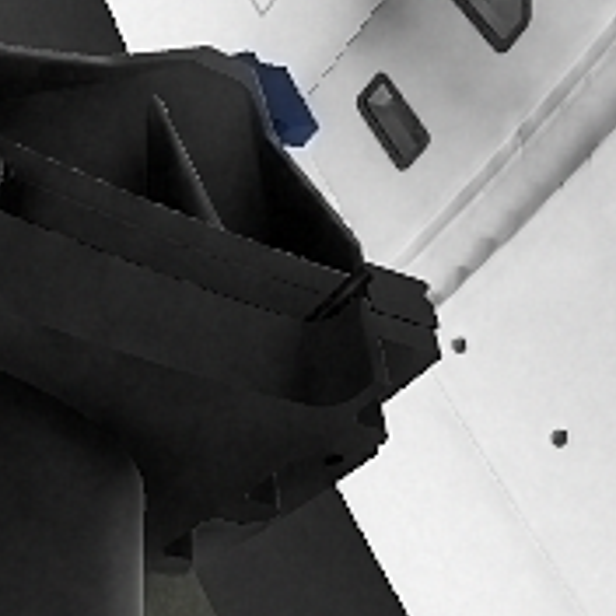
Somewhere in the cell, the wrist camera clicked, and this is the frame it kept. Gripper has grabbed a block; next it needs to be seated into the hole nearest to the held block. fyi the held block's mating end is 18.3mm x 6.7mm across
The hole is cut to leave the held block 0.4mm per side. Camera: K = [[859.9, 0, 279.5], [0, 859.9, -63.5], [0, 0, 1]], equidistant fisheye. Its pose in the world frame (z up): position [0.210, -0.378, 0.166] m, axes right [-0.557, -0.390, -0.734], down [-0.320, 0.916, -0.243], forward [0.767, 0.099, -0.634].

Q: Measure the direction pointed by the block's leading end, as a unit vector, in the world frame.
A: [0.01, -0.02, -1.00]

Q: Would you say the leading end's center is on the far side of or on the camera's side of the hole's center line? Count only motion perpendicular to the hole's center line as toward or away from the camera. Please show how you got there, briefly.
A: Leading end at (293, 106), hole at (391, 120)
Gap along the axis ≈ 21.9 mm
Pushed straight in, it lands at (360, 116)
Its miss has a component of 31.2 px away from the camera
Scale that way ≈ 3.2 px/mm
Offset = 31.2 / 3.2 = 9.8 mm
=> Far side

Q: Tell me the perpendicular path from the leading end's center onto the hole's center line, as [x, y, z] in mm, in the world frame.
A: [-9.0, -3.7, 0.0]

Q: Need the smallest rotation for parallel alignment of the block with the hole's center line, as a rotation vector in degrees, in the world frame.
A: [1, 1, 0]

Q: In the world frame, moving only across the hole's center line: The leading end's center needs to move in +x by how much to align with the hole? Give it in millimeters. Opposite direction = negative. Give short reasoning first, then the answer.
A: Move down in the image ≈ -0.1 mm, along [-0.37, 0.93, 0.00]
Move away from the camera ≈ -9.8 mm, along [0.93, 0.37, 0.00]
x: -0.1 × -0.37 + -9.8 × 0.93 = -9.1 mm
=> -9.1

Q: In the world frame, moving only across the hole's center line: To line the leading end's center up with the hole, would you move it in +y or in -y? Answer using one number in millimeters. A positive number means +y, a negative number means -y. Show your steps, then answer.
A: Move down in the image ≈ -0.1 mm, along [-0.37, 0.93, 0.00]
Move away from the camera ≈ -9.8 mm, along [0.93, 0.37, 0.00]
y: -0.1 × 0.93 + -9.8 × 0.37 = -3.7 mm
=> -3.7
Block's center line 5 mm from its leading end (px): (276, 104)
